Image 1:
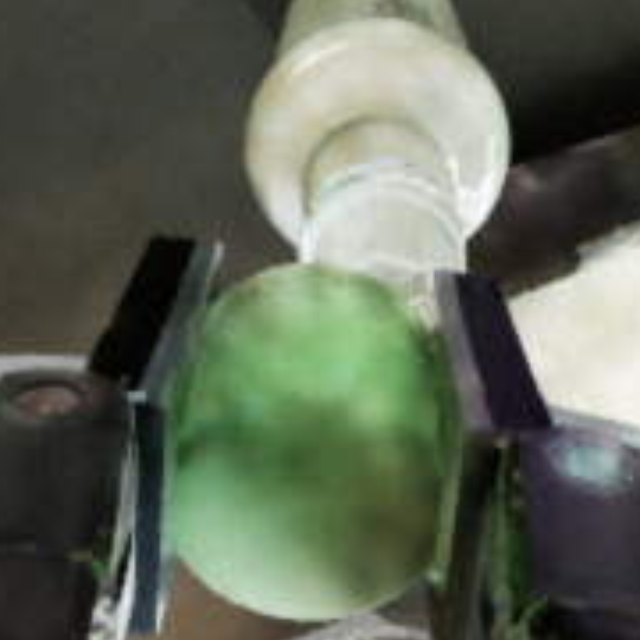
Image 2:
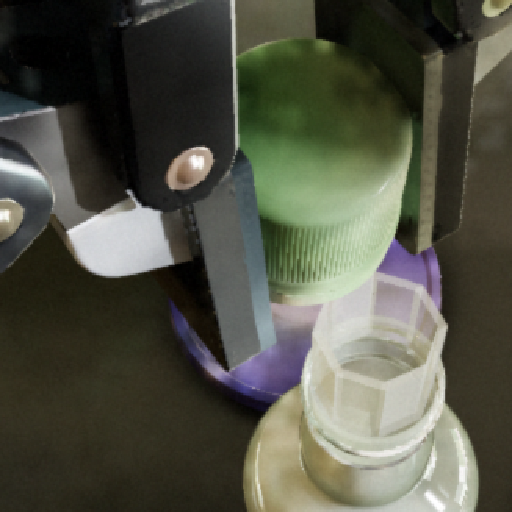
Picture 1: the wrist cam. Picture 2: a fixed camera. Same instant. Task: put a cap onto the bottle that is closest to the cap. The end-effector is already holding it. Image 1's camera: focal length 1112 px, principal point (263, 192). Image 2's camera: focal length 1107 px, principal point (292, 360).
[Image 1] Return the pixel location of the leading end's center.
(314, 366)
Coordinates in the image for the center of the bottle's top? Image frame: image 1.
(385, 323)
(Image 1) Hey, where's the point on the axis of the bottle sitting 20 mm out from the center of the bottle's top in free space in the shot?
(389, 408)
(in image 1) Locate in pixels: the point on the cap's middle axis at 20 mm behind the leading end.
(303, 497)
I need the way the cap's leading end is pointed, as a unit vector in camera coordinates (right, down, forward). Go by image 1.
[0.09, -0.44, 0.89]
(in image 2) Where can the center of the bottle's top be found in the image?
(379, 329)
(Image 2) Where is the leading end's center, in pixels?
(297, 221)
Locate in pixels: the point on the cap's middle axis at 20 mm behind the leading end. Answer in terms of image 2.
(302, 136)
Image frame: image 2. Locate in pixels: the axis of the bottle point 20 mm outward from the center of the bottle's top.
(388, 262)
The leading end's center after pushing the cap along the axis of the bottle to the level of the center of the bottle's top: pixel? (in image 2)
(298, 317)
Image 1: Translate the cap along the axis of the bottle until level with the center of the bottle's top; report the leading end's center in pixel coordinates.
(321, 255)
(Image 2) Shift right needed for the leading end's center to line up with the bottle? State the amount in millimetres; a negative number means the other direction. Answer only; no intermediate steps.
12.5
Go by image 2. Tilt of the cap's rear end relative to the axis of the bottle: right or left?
right
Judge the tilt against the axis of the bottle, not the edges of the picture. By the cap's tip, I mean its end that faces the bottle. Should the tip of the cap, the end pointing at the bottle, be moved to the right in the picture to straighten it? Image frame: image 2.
Yes
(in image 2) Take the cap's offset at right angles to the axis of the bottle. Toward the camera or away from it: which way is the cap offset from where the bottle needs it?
Away
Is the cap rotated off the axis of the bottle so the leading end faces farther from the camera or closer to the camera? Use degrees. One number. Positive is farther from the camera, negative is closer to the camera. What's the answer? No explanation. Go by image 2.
4
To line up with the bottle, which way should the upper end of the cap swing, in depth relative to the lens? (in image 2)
Away from the lens
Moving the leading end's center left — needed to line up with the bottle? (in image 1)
no
